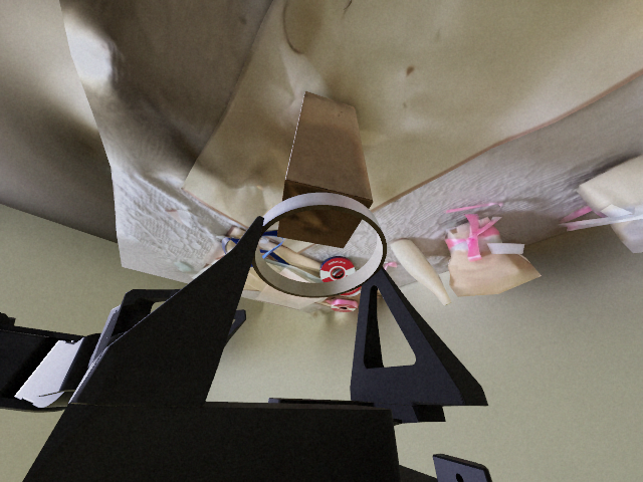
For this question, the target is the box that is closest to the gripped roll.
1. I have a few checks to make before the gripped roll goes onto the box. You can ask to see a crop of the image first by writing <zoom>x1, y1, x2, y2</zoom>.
<zoom>200, 100, 460, 360</zoom>
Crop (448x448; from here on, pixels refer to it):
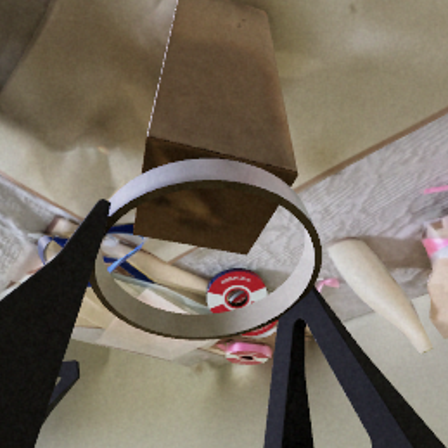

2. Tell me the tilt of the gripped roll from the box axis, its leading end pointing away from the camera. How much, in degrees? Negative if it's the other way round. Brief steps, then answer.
If it were straight, the gripped roll would be seen about 56° from end-on
It's seen about 45° from end-on
Its back end leans 56 - 45 = 11° towards the camera, so its leading end points away from the camera
Answer: 11

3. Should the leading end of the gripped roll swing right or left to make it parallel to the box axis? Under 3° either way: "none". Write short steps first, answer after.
Leading end at (204, 255)
10 mm back along its center line: (206, 275)
If it were straight, that would be at (203, 278)
The difference has a component of 2.2 px right
At about 2.81 px/mm, that's 2.2 / 2.81 = 0.8 mm
Its back end leans asin(0.8 / 10) = 5° that way, so its leading end points left
Answer: right

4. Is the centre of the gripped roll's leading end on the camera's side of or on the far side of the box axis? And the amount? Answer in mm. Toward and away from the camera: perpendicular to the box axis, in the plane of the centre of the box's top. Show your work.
Leading end at (204, 255), box at (206, 208)
Gap along the axis ≈ 34.1 mm
Pushed straight on, it lands at (207, 190)
Its miss has a component of 17.8 px towards the camera
Scale that way ≈ 1.55 px/mm
Offset = 17.8 / 1.55 = 11.5 mm
Answer: 11.5 mm to the camera's side
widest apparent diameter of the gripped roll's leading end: 218 px
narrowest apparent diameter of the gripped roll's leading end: 158 px
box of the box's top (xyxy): [132, 138, 299, 255]
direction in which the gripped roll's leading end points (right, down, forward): [-0.06, -0.68, 0.73]
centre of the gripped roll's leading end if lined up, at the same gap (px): (203, 271)
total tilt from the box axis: 12°
